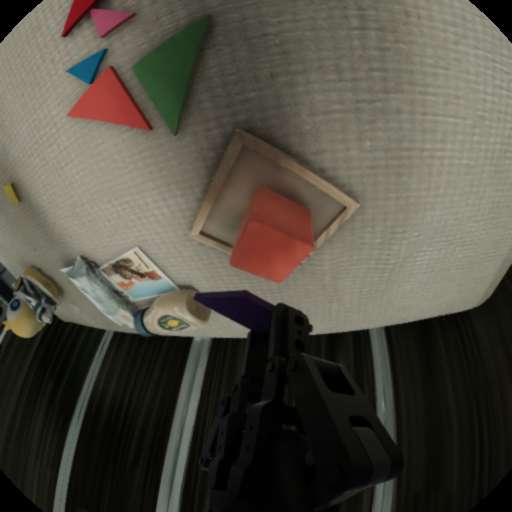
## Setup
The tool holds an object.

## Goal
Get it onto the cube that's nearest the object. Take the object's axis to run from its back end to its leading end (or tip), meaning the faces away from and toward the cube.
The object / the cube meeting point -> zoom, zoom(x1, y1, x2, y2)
zoom(130, 140, 340, 350)
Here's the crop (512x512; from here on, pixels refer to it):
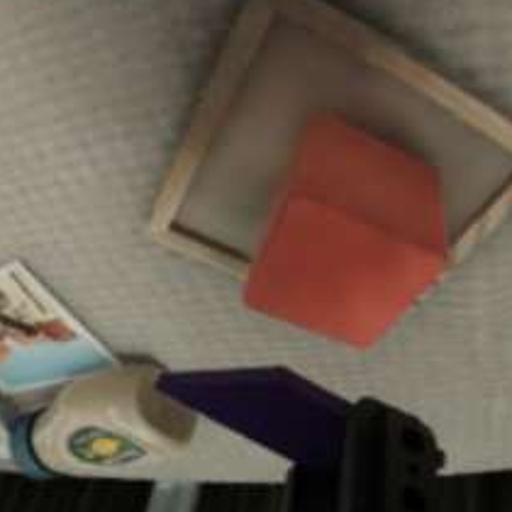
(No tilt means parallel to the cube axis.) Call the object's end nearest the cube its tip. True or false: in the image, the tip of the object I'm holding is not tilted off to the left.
True
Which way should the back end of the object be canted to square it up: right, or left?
It should be canted right.
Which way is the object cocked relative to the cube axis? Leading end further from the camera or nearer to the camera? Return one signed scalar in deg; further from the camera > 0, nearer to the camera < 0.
10.4
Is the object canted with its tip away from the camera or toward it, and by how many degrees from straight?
Tip away from the camera, 10.4°
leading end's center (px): (302, 415)
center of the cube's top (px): (337, 286)
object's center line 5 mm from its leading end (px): (299, 429)
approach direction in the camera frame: [0.10, -0.71, 0.69]
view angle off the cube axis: 46.1°
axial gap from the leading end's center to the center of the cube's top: 47.3 mm
